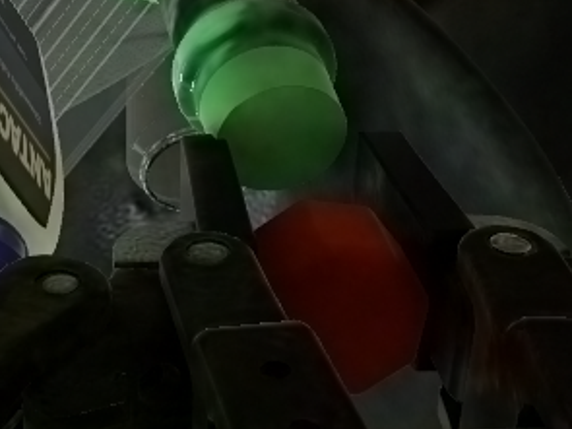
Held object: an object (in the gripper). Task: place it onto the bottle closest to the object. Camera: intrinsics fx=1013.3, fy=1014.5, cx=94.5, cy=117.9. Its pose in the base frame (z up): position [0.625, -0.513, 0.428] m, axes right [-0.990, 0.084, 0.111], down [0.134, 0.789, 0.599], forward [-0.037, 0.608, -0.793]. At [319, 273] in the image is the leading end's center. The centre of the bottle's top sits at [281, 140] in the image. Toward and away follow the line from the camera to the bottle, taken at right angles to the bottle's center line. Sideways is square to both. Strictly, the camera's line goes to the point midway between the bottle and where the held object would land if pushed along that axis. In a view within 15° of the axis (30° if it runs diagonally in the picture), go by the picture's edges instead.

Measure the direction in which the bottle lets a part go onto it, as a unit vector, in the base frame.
[0.00, 0.00, -1.00]
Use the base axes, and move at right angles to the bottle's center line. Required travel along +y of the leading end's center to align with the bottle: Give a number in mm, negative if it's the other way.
-3.9
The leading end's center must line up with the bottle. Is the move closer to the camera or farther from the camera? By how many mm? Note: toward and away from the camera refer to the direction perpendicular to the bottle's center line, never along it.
closer, 3.4 mm
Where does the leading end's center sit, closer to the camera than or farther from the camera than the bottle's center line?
farther
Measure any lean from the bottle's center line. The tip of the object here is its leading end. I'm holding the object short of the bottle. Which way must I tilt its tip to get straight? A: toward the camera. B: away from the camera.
A
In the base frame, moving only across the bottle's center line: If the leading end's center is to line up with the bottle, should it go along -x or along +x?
-x
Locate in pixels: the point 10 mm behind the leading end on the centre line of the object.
[335, 313]
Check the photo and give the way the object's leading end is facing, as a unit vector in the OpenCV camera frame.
[-0.01, -0.39, 0.92]
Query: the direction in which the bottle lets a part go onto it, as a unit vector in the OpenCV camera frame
[-0.11, -0.60, 0.79]
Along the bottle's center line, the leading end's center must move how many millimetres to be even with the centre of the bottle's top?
25.7 mm
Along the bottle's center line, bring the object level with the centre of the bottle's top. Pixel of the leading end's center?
[274, 160]
